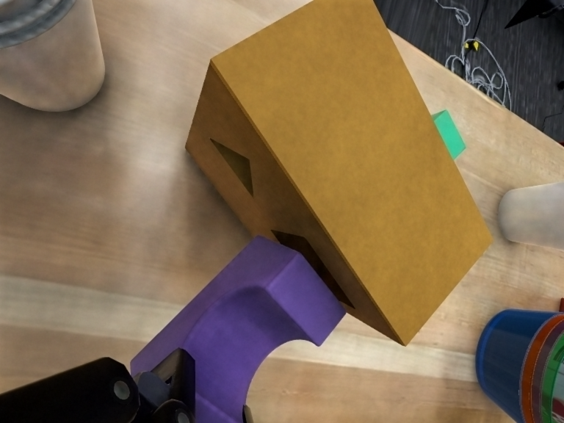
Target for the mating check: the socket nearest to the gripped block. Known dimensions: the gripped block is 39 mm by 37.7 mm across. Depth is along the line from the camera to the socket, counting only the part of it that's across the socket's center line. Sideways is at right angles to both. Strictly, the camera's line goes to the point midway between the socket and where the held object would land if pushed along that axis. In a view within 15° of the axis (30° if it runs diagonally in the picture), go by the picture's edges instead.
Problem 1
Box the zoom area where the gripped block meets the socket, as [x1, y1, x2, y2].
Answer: [130, 133, 420, 423]
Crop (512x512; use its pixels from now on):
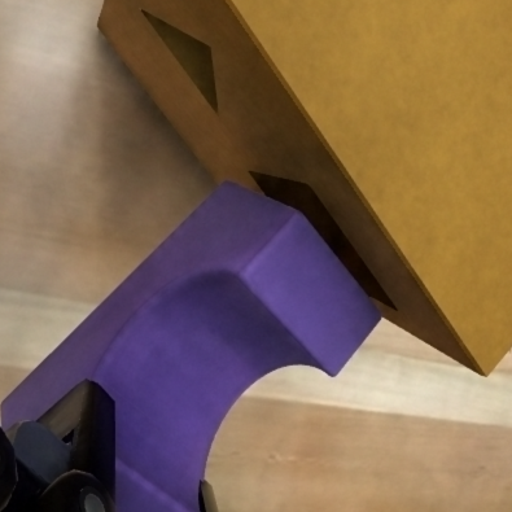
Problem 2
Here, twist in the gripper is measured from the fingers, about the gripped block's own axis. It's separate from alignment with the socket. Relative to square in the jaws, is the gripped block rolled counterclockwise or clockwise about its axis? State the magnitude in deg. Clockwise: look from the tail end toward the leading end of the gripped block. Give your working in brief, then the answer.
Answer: Across its leading end, its midline runs from [258, 190] to [337, 286]
Square in the fingers, that would run from [253, 189] to [344, 290]
So it's rolled about 9° clockwise
Answer: 9° clockwise
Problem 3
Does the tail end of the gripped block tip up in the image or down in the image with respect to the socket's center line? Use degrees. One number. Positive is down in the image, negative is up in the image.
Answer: 5
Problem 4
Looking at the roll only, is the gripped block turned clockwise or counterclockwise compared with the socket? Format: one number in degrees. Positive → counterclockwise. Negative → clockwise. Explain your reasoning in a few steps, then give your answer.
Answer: Across its leading end, its midline runs from [258, 190] to [337, 286]
Matched to the socket, that would run from [253, 189] to [343, 290]
So it's rolled about 8° clockwise
Answer: -8
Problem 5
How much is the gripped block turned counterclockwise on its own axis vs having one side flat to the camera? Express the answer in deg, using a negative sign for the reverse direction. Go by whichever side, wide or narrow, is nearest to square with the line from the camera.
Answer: -35
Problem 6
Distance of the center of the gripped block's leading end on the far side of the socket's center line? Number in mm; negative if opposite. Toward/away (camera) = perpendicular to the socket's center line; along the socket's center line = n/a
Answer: -3.3
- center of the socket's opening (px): [315, 233]
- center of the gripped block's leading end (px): [300, 241]
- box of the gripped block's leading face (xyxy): [225, 176, 386, 316]
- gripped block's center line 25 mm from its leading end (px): [231, 317]
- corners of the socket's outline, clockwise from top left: [246, 169], [308, 183], [399, 312], [319, 268]
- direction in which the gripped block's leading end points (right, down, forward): [0.68, -0.68, 0.29]
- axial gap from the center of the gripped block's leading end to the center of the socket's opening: 5.0 mm
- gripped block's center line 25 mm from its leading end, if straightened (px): [225, 311]
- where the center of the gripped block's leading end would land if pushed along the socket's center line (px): [314, 228]
